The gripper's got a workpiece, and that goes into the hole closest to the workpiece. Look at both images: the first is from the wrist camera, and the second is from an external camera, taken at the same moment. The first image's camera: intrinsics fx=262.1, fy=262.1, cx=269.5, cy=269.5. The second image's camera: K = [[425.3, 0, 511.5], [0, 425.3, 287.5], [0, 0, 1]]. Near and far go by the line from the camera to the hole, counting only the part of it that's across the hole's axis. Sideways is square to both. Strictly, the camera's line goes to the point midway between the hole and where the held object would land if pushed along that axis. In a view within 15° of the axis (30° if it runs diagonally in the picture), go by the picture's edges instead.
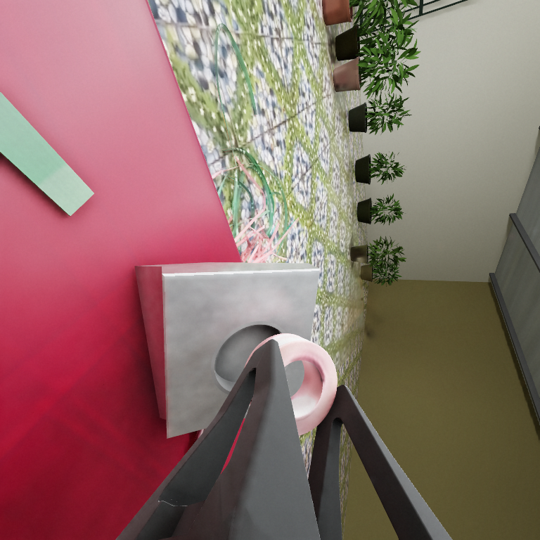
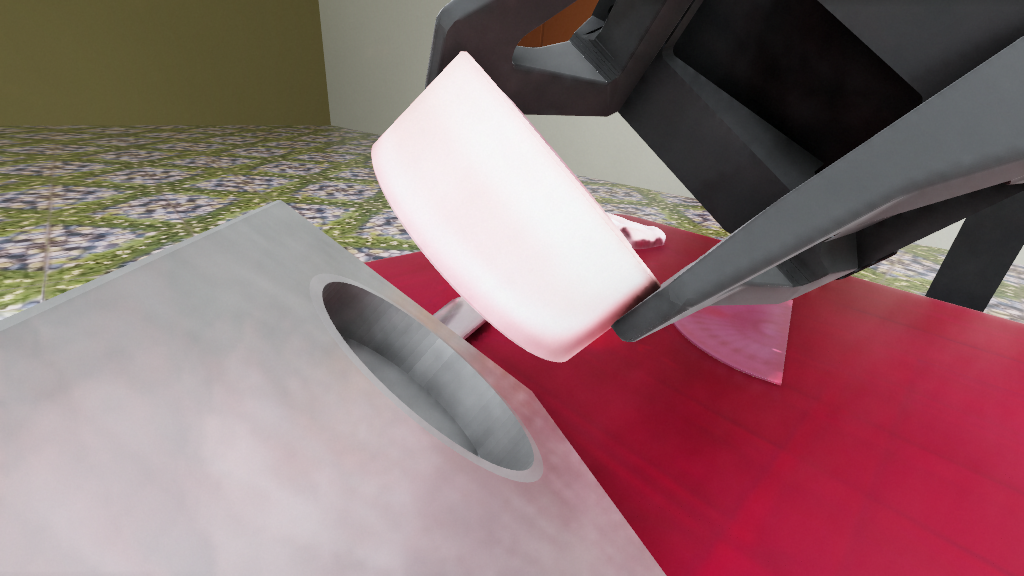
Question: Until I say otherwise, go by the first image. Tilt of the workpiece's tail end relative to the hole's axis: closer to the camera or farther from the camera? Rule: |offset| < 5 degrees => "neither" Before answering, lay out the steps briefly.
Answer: Leading end at [282, 375]
10 mm back along its center line: [290, 382]
If it were straight, that would be at [291, 387]
The difference has a component of 3.9 px closer to the camera
At about 1.47 px/mm, that's 3.9 / 1.47 = 2.7 mm
Its tail end leans asin(2.7 / 10) = 16° that way, so its leading end points farther from the camera
Answer: closer
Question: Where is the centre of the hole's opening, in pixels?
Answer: [253, 360]
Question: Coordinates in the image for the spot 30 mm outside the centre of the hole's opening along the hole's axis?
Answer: [273, 394]
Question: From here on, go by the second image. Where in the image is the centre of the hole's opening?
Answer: [435, 368]
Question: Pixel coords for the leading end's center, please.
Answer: [481, 250]
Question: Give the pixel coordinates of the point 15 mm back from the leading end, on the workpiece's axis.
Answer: [552, 187]
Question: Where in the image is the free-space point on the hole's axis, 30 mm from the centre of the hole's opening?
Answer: [548, 240]
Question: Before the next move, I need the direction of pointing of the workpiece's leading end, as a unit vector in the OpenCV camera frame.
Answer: [-0.74, 0.62, 0.25]
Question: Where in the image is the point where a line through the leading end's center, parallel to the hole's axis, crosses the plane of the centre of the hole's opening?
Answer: [396, 346]
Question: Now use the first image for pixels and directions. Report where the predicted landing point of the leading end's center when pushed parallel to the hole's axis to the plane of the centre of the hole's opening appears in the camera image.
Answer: [267, 353]
